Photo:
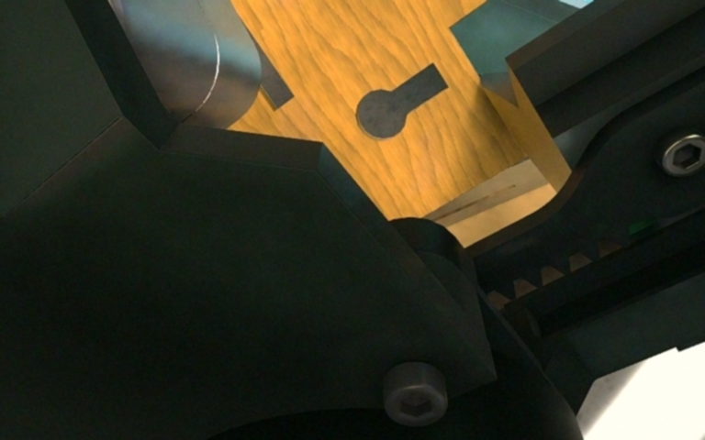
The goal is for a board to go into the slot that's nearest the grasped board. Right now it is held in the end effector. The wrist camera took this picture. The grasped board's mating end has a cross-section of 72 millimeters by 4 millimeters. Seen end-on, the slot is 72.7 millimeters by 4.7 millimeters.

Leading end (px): (419, 217)
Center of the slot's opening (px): (419, 226)
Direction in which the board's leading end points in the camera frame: [0.56, 0.81, 0.17]
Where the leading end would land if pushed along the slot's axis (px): (432, 246)
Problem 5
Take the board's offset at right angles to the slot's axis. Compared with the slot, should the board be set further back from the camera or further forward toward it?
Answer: Further back
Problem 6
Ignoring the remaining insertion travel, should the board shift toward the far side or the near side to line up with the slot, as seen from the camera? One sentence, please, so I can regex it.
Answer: It should shift toward the far side.
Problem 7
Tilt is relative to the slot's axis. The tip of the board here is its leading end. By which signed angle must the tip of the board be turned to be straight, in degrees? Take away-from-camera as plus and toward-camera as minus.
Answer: -2°
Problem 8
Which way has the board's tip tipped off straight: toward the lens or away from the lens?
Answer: Away from the lens, by 2°.
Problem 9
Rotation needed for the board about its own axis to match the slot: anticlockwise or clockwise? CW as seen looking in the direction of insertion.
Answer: Anticlockwise
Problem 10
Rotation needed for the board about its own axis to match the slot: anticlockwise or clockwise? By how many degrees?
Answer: Anticlockwise, 7°
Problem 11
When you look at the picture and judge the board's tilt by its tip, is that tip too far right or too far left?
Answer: The tip is too far right.
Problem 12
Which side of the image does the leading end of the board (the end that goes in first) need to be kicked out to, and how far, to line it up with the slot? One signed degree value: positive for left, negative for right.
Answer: 9°
